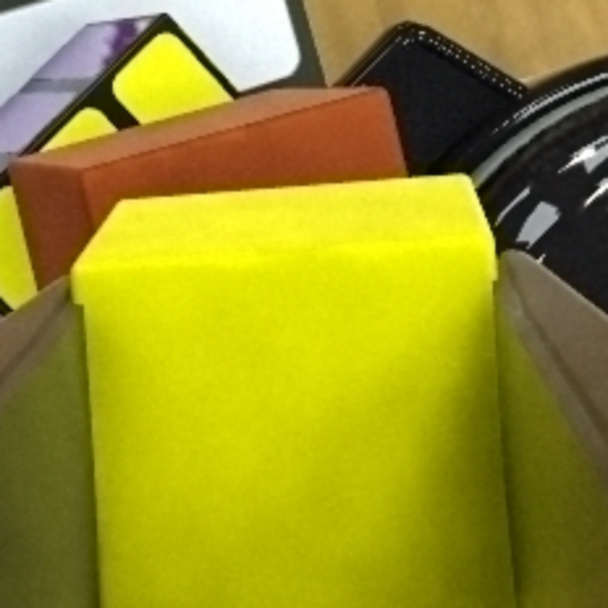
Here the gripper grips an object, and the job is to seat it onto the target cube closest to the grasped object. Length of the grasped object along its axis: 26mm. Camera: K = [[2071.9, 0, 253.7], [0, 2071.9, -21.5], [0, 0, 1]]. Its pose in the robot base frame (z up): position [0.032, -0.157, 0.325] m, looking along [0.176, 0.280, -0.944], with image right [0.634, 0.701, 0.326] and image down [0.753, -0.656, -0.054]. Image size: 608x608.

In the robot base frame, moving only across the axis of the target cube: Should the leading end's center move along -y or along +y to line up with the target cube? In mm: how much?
+y, 3 mm
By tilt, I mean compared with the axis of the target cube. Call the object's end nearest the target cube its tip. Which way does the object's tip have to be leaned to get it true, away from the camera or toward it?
Toward
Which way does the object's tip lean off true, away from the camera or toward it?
Away
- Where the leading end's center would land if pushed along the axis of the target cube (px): [273, 349]
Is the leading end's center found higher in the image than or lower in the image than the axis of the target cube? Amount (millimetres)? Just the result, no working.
Lower, 4 mm
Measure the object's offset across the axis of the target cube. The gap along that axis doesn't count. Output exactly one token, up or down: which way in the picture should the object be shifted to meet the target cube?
up
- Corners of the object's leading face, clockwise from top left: [115, 199], [469, 172], [497, 523], [146, 547]
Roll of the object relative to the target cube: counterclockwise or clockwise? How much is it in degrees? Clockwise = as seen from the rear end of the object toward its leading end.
Clockwise, 8.7 degrees
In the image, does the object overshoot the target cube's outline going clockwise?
Yes.
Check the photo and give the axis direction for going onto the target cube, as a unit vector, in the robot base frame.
[0.00, 0.00, -1.00]
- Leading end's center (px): [306, 361]
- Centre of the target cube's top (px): [277, 290]
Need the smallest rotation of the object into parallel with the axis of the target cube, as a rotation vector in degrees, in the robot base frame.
[-20, 10, 0]
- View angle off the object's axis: 13.3 degrees
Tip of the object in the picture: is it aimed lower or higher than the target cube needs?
higher
